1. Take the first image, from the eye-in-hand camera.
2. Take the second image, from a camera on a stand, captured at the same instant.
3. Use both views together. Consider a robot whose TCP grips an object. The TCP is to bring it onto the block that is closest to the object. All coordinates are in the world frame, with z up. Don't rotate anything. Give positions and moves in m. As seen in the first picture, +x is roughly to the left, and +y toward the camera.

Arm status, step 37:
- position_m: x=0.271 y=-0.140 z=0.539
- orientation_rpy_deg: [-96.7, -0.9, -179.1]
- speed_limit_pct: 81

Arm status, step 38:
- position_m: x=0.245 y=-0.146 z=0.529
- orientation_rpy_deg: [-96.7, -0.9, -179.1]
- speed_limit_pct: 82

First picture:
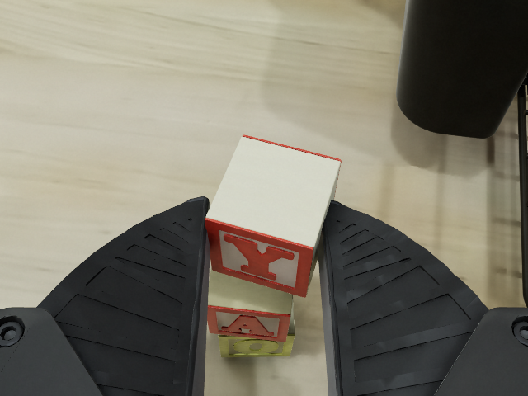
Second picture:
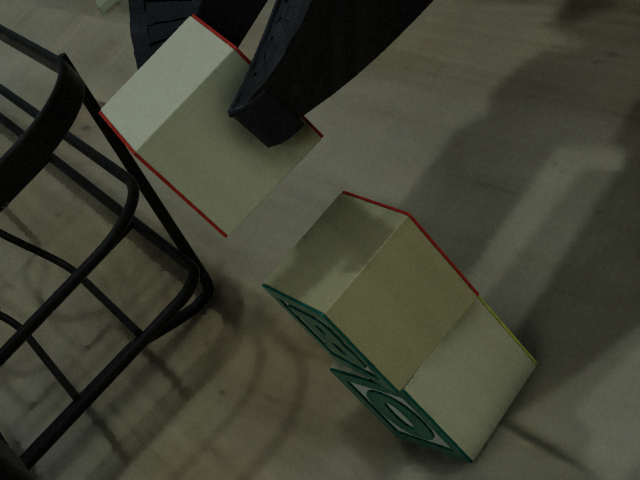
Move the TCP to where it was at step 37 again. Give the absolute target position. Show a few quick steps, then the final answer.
Now at x=0.245 y=-0.146 z=0.529
Move by x=0.026 y=0.006 z=0.010
x: 0.245 + 0.026 = 0.271
y: -0.146 + 0.006 = -0.140
z: 0.529 + 0.010 = 0.539
=> x=0.271 y=-0.140 z=0.539

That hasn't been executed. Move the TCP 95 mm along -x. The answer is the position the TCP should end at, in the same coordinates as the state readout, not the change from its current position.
x=0.150 y=-0.146 z=0.529

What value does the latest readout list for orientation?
[-96.7, -0.9, -179.1]

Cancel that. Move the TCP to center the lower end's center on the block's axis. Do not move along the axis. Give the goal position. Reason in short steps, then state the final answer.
Now at x=0.245 y=-0.146 z=0.529
Move by x=0.006 y=-0.002 z=0.000
x: 0.245 + 0.006 = 0.251
y: -0.146 - 0.002 = -0.148
z: 0.529 + 0.000 = 0.529
=> x=0.251 y=-0.148 z=0.529
